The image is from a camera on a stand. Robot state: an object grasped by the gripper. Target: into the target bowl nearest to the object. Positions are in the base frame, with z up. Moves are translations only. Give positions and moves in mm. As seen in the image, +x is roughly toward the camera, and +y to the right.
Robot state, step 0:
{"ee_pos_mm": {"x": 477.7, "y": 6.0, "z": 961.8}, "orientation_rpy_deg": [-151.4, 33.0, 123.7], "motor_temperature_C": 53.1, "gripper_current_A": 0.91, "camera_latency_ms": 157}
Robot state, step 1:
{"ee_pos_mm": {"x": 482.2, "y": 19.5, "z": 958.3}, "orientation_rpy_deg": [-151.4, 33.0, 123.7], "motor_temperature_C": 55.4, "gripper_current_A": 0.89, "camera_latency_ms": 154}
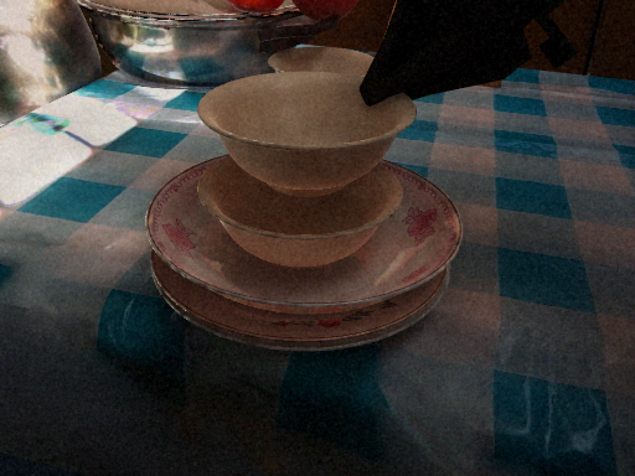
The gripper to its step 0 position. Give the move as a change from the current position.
{"x": -4.5, "y": -13.5, "z": 3.5}
